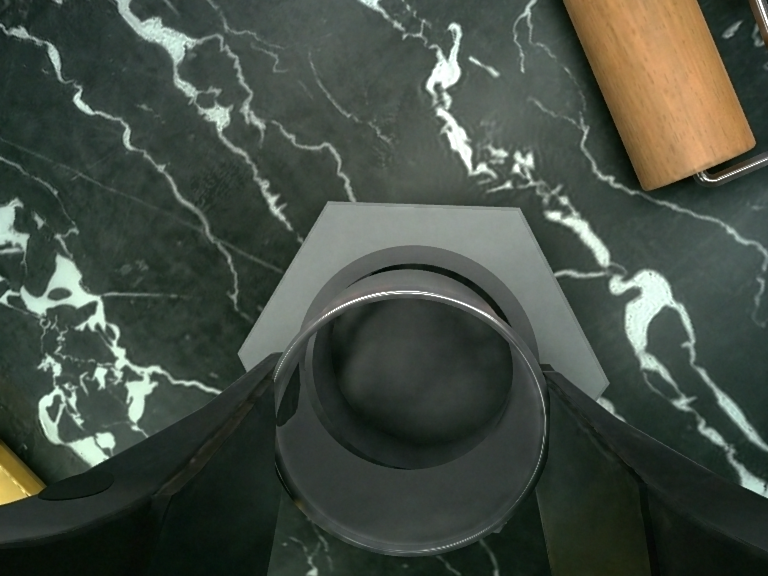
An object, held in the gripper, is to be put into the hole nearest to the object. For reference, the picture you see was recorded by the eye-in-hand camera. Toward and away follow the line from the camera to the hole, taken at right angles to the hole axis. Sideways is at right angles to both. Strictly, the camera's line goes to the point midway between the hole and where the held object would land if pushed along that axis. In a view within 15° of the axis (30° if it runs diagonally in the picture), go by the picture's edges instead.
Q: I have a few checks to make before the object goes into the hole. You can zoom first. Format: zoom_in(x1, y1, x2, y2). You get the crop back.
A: zoom_in(190, 166, 600, 576)
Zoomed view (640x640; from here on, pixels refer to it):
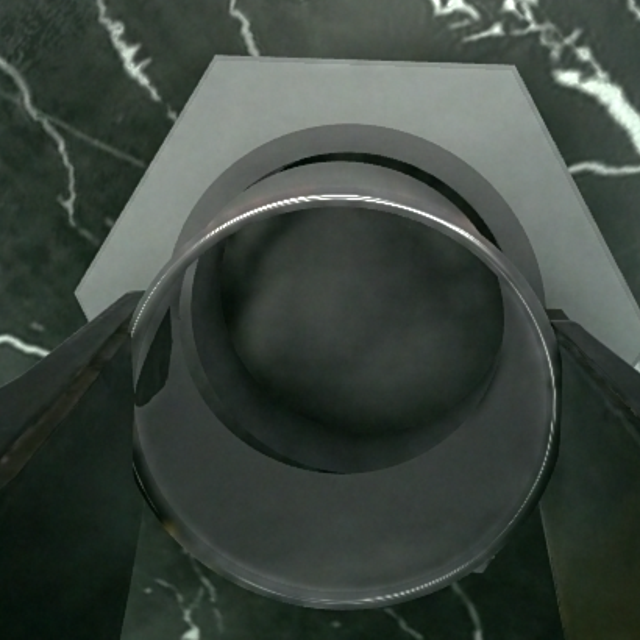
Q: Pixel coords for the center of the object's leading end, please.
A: [340, 324]
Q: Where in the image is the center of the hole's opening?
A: [348, 315]
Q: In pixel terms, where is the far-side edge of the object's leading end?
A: [267, 458]
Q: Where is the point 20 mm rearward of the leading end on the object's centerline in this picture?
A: [339, 368]
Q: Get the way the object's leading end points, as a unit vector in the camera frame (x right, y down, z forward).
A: [0.05, -0.19, 0.98]
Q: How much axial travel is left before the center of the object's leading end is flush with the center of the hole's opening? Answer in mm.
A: 7.9 mm
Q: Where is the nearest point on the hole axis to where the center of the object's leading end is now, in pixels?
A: [343, 326]
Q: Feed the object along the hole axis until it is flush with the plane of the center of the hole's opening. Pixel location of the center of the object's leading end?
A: [345, 313]
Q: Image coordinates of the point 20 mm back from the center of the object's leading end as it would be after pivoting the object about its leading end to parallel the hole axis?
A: [322, 356]
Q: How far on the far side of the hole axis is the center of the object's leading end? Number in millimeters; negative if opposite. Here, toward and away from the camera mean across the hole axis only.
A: -0.1
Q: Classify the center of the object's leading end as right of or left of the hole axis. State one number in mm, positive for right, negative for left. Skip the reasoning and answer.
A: -0.7
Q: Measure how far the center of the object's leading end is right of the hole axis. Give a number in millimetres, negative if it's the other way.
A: -0.7
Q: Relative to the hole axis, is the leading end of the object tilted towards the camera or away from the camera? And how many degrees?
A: 2 degrees towards
